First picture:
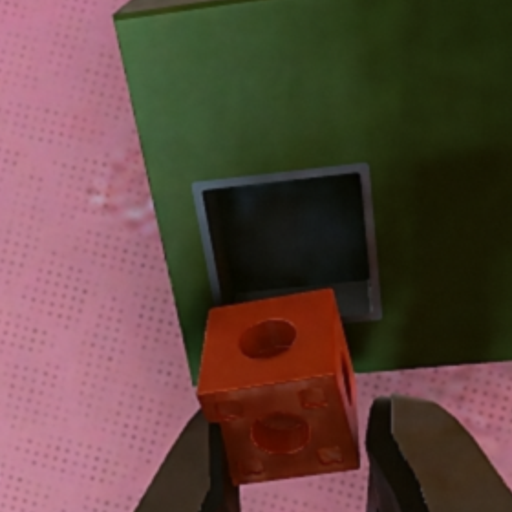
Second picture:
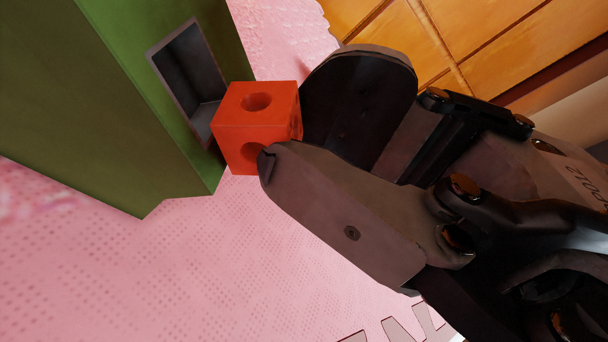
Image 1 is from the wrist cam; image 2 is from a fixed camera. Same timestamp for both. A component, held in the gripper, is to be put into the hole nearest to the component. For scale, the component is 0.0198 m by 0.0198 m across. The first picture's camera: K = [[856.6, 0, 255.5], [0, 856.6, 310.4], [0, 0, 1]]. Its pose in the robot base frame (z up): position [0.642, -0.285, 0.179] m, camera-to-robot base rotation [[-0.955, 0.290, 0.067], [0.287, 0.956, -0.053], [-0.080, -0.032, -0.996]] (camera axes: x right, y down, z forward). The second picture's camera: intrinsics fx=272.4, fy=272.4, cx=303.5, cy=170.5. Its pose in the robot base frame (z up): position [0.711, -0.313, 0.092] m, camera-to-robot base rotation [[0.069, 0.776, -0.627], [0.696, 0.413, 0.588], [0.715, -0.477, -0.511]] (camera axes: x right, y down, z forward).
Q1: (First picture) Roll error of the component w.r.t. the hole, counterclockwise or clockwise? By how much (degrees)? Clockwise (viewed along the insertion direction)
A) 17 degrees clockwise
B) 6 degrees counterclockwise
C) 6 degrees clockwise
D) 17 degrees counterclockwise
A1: B
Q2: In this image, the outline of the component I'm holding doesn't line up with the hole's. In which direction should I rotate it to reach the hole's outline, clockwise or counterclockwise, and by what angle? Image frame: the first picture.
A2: Clockwise, 6°.
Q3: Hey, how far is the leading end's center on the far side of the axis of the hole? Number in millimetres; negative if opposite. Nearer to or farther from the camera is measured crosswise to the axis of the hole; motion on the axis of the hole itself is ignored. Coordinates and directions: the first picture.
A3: 14.5
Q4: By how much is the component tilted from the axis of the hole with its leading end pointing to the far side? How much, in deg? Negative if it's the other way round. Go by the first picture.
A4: -9
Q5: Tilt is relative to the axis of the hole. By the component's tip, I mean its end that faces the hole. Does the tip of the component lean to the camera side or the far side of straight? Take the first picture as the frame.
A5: It leans to the camera side, by 9°.
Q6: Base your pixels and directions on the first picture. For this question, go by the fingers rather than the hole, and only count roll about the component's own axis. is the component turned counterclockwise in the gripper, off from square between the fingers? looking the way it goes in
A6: yes
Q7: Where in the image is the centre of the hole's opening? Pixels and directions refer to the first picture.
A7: [289, 253]
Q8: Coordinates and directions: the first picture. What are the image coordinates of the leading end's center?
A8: [284, 344]
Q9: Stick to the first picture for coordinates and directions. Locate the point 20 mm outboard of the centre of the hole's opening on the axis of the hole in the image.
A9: [284, 315]
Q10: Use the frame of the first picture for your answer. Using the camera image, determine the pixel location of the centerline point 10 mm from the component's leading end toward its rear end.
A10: [282, 387]
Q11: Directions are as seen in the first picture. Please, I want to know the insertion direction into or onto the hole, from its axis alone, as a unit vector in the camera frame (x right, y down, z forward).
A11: [0.07, -0.48, 0.87]
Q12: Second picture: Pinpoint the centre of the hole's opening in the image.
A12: [200, 82]
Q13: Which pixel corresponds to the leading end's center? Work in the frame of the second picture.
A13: [231, 129]
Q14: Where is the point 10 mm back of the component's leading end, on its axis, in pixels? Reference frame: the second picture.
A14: [263, 129]
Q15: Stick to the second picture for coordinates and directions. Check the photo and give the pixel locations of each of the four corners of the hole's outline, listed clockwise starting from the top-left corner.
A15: [150, 57], [195, 21], [231, 98], [205, 144]
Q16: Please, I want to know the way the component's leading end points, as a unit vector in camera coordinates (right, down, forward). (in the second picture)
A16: [-0.99, -0.03, 0.14]
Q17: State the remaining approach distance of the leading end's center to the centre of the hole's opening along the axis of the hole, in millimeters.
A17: 3.7 mm
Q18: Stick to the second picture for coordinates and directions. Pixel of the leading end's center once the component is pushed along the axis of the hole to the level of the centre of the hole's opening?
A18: [220, 130]
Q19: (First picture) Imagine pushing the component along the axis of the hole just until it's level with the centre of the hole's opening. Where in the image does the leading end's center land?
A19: [285, 333]
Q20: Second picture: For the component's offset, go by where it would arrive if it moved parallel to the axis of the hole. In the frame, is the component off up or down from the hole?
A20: down
